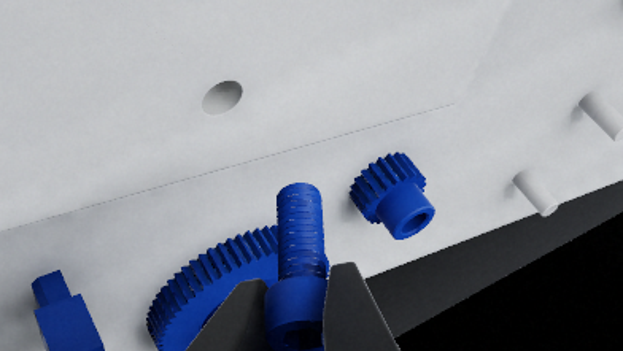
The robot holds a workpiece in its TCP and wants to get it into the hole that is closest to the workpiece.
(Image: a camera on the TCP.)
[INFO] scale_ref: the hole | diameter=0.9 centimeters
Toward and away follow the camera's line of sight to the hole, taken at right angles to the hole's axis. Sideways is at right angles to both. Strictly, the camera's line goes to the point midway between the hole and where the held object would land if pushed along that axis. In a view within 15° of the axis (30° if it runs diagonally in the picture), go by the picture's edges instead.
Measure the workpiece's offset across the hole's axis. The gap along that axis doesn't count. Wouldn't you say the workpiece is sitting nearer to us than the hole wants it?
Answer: Yes
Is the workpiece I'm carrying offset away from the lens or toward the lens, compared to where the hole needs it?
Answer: It's offset toward the lens.
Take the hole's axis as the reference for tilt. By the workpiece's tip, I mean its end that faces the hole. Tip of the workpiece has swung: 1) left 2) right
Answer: 2
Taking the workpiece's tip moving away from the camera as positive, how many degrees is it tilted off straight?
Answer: 13.2°
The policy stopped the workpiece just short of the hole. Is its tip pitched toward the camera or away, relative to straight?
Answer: Its tip is pitched away from the camera.
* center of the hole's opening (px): [222, 98]
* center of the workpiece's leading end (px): [299, 196]
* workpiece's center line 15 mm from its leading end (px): [302, 268]
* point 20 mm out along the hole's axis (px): [268, 168]
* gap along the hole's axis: 31.6 mm
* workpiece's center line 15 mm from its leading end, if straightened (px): [342, 261]
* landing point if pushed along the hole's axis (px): [220, 81]
